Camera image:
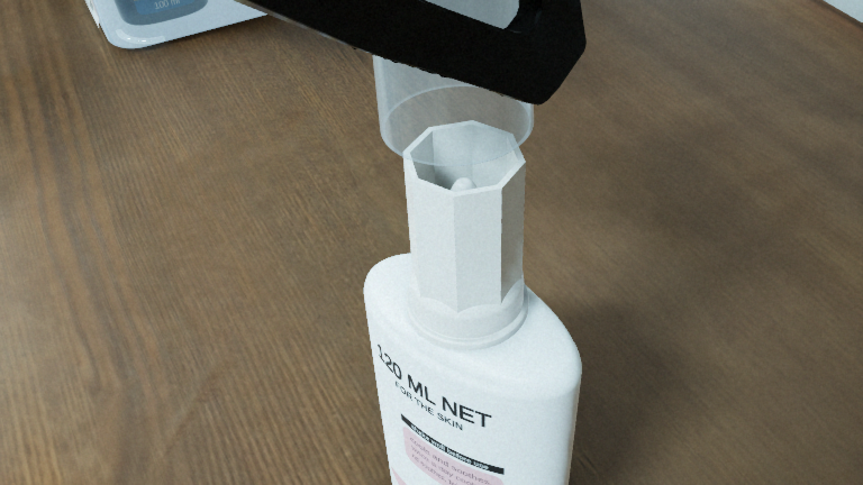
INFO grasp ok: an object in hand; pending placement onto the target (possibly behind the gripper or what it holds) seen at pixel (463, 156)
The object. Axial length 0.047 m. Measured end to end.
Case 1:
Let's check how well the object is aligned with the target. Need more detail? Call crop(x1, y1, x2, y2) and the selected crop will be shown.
crop(350, 0, 650, 300)
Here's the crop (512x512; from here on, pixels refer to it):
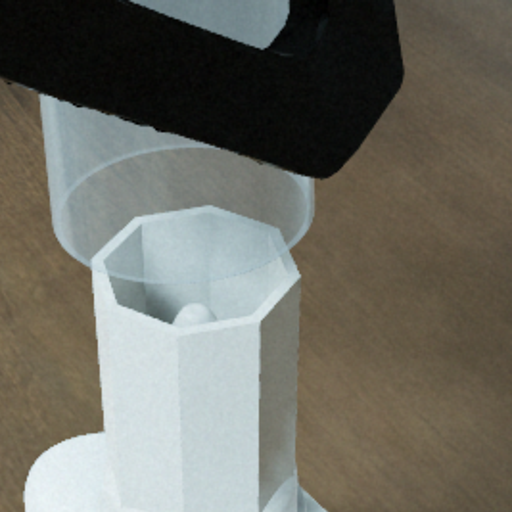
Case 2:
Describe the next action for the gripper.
Swing the object's top 4.1° towards the camera, pivoting on its bottom. Then slide it straight on.
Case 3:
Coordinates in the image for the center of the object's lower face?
(183, 210)
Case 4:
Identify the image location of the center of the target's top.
(194, 267)
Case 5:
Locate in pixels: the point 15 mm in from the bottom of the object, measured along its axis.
(175, 98)
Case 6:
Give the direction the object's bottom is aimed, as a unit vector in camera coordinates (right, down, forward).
[0.07, 0.77, 0.63]
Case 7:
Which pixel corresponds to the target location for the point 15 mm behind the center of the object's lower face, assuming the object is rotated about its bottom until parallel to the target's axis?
(179, 103)
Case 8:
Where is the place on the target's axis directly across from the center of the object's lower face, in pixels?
(193, 214)
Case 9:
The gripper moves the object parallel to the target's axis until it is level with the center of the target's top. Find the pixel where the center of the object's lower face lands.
(184, 263)
